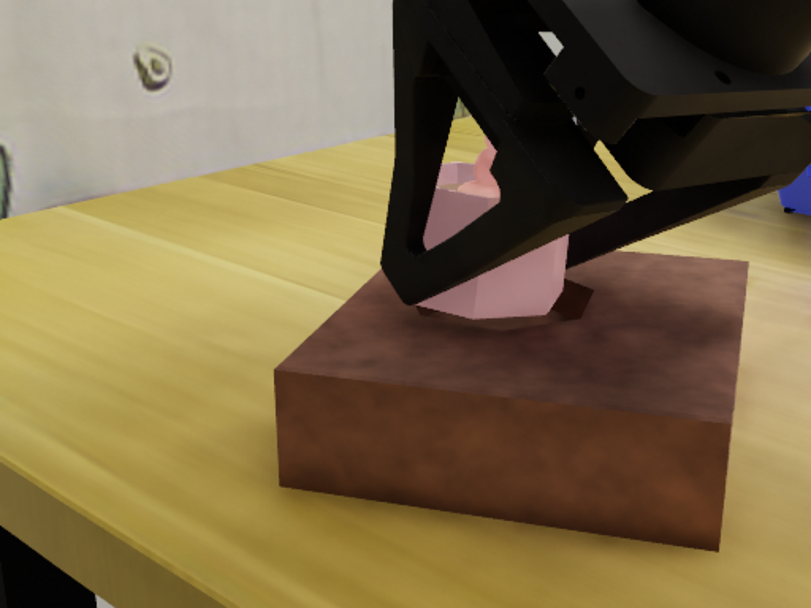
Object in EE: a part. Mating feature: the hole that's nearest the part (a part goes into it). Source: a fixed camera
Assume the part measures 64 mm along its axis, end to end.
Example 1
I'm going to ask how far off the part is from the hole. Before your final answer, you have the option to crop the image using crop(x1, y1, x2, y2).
crop(160, 0, 650, 490)
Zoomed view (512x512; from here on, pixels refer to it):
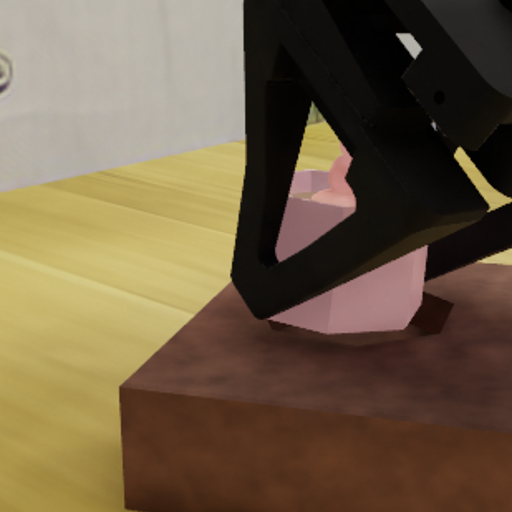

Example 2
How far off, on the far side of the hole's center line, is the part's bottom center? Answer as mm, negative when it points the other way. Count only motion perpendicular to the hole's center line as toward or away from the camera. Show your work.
Bottom at (329, 305), hole at (355, 309)
Gap along the axis ≈ 2.5 mm
Pushed straight in, it lands at (329, 314)
Its miss has a component of 5.1 px towards the camera
Scale that way ≈ 1.27 px/mm
Offset = 5.1 / 1.27 = 4.0 mm
=> -4.0

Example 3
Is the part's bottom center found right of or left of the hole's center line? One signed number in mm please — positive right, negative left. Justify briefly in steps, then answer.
Bottom at (329, 305), hole at (355, 309)
Gap along the axis ≈ 2.5 mm
Pushed straight in, it lands at (329, 314)
Its miss has a component of 26.5 px left
Scale that way ≈ 3.81 px/mm
Offset = 26.5 / 3.81 = 7.0 mm
=> -7.0

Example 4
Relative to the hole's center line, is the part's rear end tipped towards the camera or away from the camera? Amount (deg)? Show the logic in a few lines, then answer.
If it were straight, the part would be seen about 71° from end-on
It's seen about 73° from end-on
Its rear end leans 73 - 71 = 2° away from the camera, so its bottom points towards the camera
=> Away, 2°

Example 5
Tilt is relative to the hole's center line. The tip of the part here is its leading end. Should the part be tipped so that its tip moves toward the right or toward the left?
Its tip should move toward the right.

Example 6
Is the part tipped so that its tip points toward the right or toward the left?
Its tip points toward the left.
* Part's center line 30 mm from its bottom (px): (340, 192)
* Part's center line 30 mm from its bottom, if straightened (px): (330, 192)
